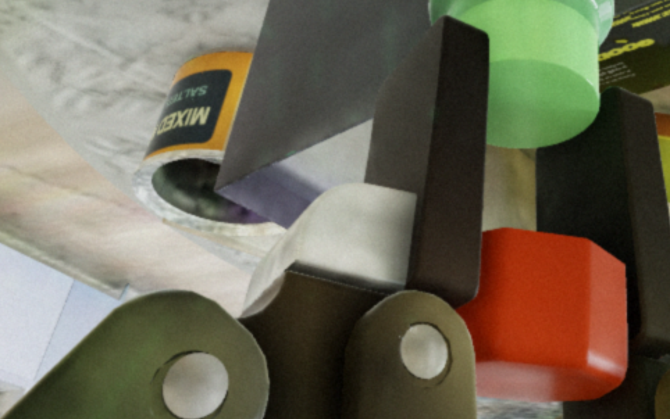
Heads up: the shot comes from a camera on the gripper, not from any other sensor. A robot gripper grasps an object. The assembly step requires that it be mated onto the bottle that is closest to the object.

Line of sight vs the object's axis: 71°
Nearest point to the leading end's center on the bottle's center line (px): (521, 255)
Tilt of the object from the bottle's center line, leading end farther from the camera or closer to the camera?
Closer
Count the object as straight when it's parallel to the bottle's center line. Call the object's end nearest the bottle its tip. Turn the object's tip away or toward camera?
away
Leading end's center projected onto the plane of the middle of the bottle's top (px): (525, 119)
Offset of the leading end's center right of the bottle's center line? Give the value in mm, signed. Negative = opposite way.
0.5
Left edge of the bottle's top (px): (441, 107)
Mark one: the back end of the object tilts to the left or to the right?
left
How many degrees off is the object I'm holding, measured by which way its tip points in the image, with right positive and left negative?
3°
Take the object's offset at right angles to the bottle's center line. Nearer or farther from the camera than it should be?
farther
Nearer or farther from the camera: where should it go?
nearer
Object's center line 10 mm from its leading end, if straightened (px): (525, 349)
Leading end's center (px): (525, 265)
